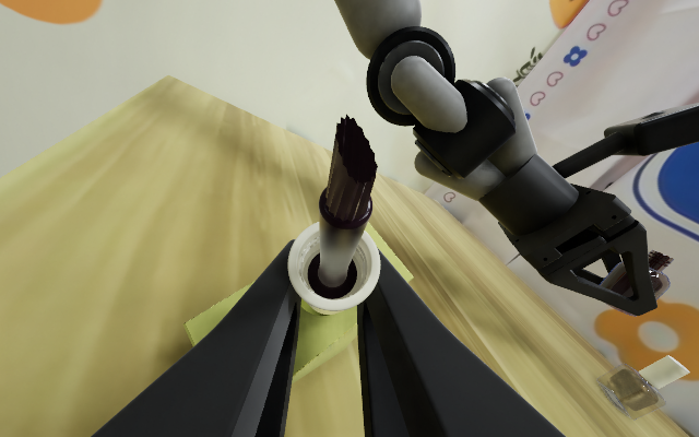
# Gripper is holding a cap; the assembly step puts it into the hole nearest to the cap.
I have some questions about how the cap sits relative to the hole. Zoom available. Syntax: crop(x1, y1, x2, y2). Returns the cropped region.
crop(240, 160, 480, 400)
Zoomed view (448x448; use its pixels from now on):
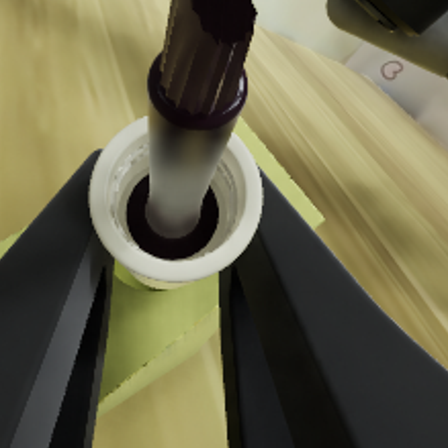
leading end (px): x=166, y=241
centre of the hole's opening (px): x=155, y=235
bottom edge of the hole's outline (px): x=152, y=291
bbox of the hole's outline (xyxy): [101, 185, 206, 291]
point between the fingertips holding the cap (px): x=170, y=180
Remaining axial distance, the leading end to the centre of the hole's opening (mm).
Unclear when looking along the axis: probably 1 to 12 mm. A look from the side would settle it.
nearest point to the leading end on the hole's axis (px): x=158, y=225
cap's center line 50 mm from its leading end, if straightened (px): x=216, y=107
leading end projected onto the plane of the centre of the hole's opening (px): x=162, y=251
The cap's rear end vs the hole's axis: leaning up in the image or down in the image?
down
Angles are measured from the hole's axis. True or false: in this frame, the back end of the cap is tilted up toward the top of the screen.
False
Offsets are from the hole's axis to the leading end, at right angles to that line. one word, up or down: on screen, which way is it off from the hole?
down
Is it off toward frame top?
No
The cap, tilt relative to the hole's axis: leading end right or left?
right
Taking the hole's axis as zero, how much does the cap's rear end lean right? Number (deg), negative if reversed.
-3
